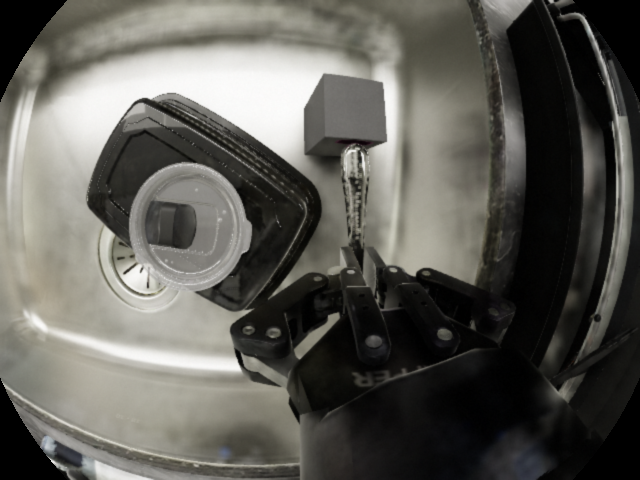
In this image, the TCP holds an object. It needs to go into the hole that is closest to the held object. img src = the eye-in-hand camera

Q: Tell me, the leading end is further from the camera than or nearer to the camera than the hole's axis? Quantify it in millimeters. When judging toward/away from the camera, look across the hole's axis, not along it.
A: Can't tell exactly from this view: somewhere between 7 mm nearer and 8 mm further. A closer look or another angle would help.

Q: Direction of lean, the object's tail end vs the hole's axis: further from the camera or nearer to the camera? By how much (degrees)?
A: 0°

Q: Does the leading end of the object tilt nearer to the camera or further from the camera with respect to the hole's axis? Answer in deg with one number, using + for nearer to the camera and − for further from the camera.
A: 0
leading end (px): (354, 143)
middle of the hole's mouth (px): (354, 142)
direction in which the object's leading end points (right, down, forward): [-0.03, -0.98, -0.20]
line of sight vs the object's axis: 78°
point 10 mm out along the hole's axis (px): (354, 156)
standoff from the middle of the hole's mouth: 2 mm
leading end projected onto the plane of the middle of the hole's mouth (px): (354, 141)
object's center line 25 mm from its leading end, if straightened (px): (355, 178)
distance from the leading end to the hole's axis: 4 mm
